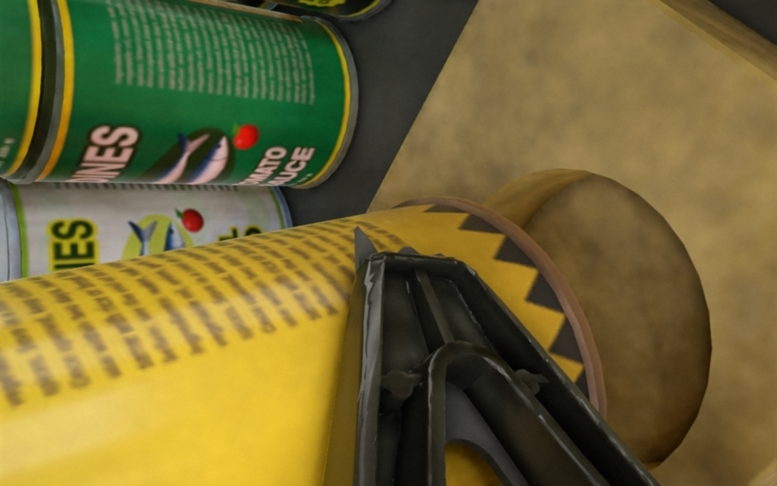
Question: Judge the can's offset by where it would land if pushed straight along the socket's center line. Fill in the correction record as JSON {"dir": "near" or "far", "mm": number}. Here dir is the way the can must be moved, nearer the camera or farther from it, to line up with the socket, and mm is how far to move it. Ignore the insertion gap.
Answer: {"dir": "near", "mm": 3.2}

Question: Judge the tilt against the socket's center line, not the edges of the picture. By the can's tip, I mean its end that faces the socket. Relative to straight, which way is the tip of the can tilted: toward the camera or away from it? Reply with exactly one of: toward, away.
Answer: toward

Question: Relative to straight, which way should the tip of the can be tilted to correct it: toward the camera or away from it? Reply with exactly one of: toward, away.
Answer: away

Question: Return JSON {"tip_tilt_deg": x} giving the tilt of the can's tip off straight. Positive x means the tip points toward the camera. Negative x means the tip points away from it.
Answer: {"tip_tilt_deg": 3}

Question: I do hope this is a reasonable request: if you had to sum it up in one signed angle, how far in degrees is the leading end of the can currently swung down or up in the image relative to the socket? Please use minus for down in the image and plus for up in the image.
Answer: +7°

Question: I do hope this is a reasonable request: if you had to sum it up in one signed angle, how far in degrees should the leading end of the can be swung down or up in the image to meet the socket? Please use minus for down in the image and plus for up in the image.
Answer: -7°

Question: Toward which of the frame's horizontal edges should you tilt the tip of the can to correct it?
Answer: Toward the bottom edge

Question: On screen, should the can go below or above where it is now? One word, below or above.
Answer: above
